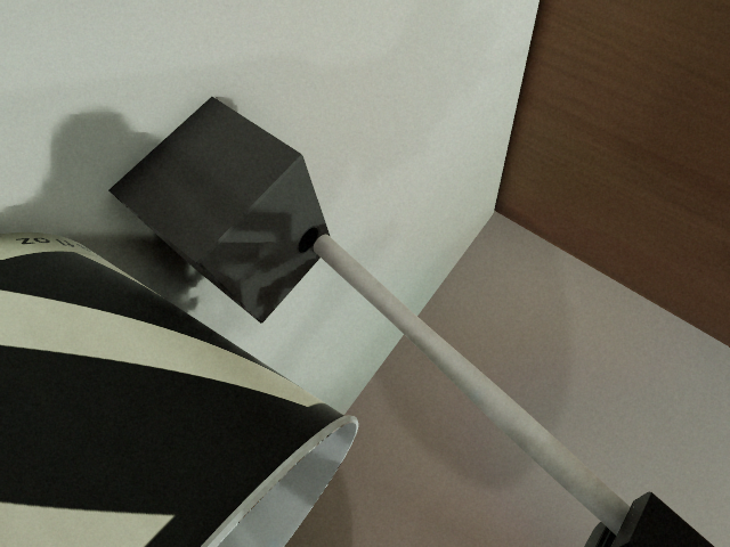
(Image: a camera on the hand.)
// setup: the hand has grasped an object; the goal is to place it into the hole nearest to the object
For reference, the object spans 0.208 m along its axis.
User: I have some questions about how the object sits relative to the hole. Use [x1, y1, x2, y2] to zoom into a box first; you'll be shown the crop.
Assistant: [280, 180, 400, 300]
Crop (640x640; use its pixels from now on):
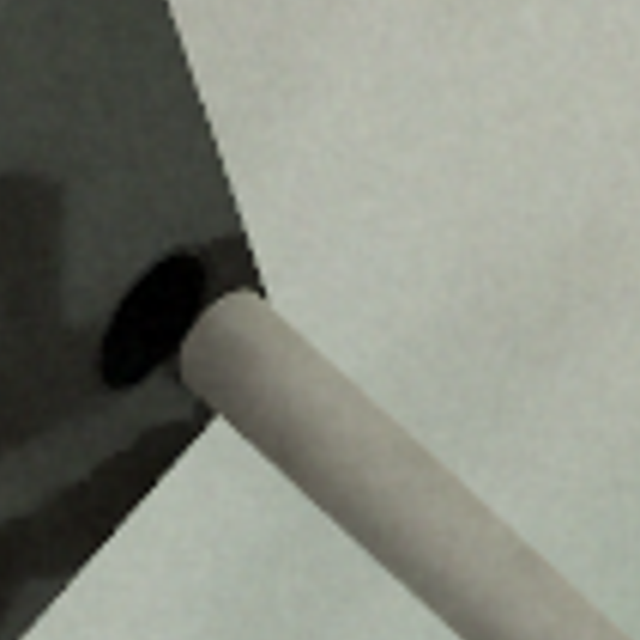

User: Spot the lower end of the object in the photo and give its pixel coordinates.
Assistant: (221,338)

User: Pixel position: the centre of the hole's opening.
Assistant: (151,321)

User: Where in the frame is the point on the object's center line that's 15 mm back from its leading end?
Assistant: (370,477)

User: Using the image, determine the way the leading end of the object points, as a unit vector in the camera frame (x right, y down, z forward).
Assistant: [-0.67, -0.61, 0.42]

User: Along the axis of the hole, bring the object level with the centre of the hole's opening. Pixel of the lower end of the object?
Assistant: (165,298)

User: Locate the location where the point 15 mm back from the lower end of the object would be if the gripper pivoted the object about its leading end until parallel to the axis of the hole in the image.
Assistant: (395,463)

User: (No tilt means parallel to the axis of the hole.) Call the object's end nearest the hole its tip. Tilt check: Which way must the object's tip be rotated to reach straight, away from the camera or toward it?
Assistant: The tip must be rotated 7° toward the camera.

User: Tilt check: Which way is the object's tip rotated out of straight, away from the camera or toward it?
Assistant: The tip is rotated 7° away from the camera.
